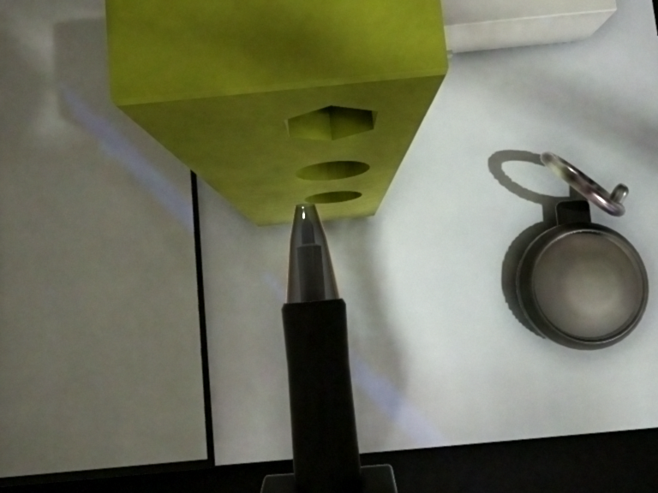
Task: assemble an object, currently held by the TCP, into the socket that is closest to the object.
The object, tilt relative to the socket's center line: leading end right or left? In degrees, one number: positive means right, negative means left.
0

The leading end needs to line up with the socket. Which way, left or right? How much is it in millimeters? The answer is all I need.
right, 5.2 mm

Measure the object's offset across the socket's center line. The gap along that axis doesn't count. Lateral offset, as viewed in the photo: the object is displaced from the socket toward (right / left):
Left

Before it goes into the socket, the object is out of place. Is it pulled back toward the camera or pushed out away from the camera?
Pushed out

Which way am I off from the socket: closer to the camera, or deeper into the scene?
Deeper into the scene.
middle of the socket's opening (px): (332, 171)
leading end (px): (305, 205)
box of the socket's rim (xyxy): [294, 160, 370, 180]
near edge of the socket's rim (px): (332, 161)
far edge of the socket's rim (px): (332, 180)
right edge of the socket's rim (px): (370, 167)
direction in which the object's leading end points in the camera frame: [-0.09, -0.99, 0.09]
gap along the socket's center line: 4.8 mm
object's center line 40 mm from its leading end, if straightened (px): (326, 436)
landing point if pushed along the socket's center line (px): (302, 178)
